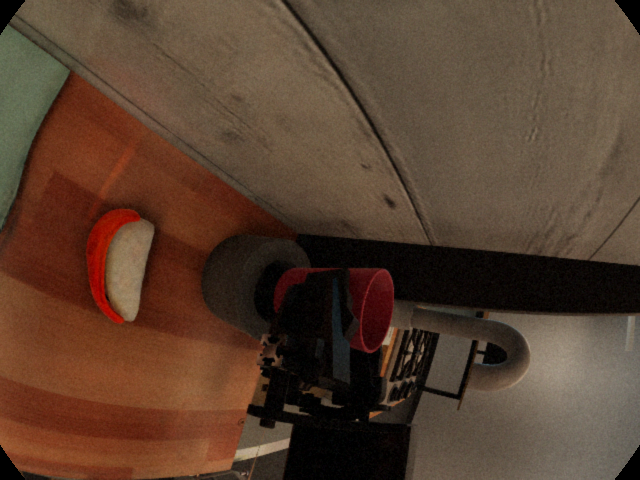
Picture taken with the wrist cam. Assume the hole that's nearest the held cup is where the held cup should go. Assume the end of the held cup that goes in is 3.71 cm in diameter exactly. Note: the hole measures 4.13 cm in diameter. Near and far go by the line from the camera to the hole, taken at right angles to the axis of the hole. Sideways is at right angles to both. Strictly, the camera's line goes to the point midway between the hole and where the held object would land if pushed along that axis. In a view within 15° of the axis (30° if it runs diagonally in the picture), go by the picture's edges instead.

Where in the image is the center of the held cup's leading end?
(292, 296)
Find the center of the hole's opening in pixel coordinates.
(279, 291)
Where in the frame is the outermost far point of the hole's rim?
(299, 297)
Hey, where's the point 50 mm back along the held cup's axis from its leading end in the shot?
(371, 309)
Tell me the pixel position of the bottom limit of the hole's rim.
(270, 323)
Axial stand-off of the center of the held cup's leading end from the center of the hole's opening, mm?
12.8 mm
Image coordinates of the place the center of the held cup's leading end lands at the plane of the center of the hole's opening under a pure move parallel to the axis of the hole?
(277, 291)
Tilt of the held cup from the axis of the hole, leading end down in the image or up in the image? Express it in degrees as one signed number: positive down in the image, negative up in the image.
4
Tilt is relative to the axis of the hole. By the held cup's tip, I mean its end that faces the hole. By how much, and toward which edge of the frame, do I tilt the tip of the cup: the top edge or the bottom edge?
4° toward the top edge
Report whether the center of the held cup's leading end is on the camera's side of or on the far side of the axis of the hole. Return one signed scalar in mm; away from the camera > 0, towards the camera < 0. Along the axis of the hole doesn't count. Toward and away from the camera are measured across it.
-1.9
